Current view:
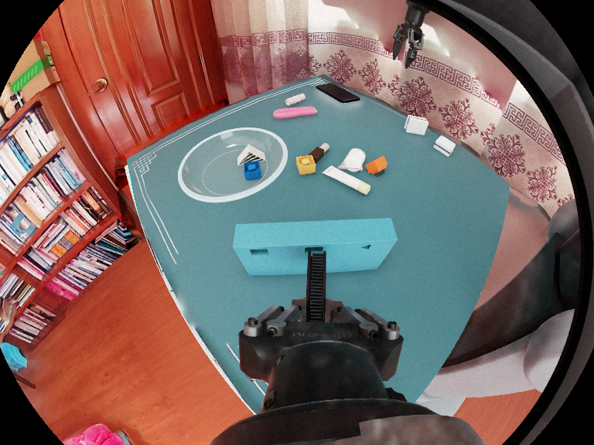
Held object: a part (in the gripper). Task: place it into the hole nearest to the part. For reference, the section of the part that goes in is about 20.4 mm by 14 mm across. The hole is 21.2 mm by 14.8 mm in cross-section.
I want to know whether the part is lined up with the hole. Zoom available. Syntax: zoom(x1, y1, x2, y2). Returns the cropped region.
zoom(260, 220, 360, 320)
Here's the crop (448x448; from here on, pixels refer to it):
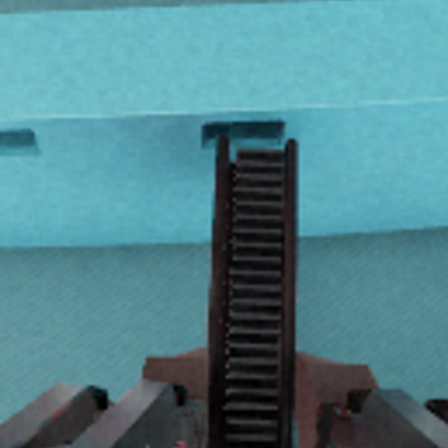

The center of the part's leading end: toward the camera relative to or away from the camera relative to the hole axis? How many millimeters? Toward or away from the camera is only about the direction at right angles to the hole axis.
Toward, 0.1 mm

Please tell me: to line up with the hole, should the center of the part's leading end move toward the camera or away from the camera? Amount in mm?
Away, 0.1 mm

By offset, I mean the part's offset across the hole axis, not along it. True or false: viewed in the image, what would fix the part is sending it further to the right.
False

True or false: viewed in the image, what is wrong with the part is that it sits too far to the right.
True

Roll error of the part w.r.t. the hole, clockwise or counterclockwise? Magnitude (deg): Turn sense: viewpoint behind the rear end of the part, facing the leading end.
Clockwise, 1°

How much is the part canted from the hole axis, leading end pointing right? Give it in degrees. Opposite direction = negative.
6
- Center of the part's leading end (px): [256, 147]
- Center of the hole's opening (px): [243, 134]
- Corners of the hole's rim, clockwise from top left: [202, 123], [286, 119], [281, 145], [202, 149]
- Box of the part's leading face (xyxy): [215, 132, 298, 161]
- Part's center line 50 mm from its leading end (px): [250, 335]
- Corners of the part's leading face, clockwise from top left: [217, 132], [298, 137], [292, 161], [215, 157]
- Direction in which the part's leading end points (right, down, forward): [0.07, -0.83, 0.56]
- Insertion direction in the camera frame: [-0.03, -0.82, 0.57]
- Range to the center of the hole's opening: 25.9 cm
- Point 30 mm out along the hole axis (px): [251, 242]
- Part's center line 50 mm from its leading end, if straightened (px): [271, 335]
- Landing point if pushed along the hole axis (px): [254, 133]
